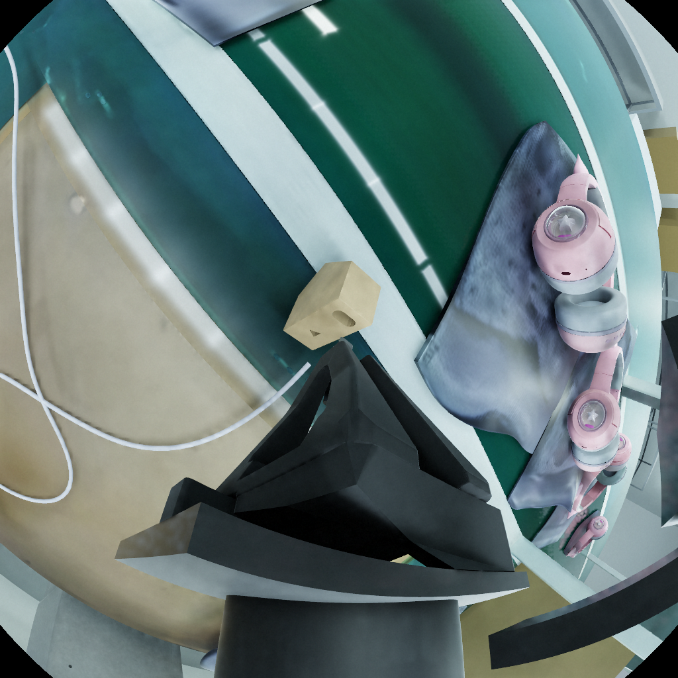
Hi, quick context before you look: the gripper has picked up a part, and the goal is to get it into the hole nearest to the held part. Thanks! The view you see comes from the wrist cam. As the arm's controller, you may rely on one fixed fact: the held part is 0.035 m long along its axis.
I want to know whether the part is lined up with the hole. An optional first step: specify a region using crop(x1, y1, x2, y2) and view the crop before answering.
crop(310, 260, 410, 360)
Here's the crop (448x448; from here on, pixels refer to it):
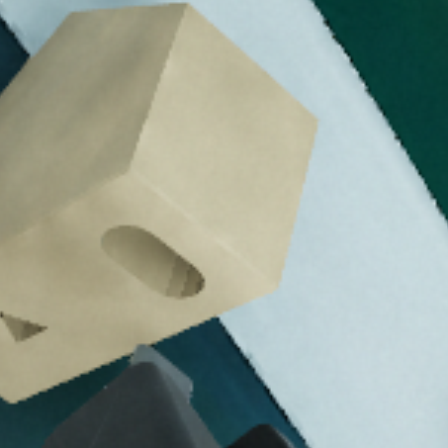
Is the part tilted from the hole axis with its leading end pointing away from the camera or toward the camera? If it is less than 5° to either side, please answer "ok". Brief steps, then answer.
Leading end at (163, 367)
10 mm back along its center line: (141, 439)
If it were straight, that would be at (140, 445)
The difference has a component of 5.7 px toward the camera
At about 4.75 px/mm, that's 5.7 / 4.75 = 1.2 mm
Its rear end leans asin(1.2 / 10) = 7° that way, so its leading end points away from the camera
Final answer: away
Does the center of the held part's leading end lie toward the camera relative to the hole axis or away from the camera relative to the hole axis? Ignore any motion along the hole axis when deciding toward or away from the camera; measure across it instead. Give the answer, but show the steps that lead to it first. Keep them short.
Leading end at (163, 367), hole at (152, 262)
Gap along the axis ≈ 10.1 mm
Pushed straight in, it lands at (185, 293)
Its miss has a component of 19.9 px away from the camera
Scale that way ≈ 5.36 px/mm
Offset = 19.9 / 5.36 = 3.7 mm
Final answer: away
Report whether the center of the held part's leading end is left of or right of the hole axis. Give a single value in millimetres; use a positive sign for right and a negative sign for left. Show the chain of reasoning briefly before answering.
Leading end at (163, 367), hole at (152, 262)
Gap along the axis ≈ 10.1 mm
Pushed straight in, it lands at (185, 293)
Its miss has a component of 40.5 px right
Scale that way ≈ 9.08 px/mm
Offset = 40.5 / 9.08 = 4.5 mm
Final answer: 4.5
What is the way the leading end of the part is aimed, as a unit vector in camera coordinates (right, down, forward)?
[0.24, -0.73, 0.64]
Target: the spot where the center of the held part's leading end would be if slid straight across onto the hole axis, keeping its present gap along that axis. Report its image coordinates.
(129, 336)
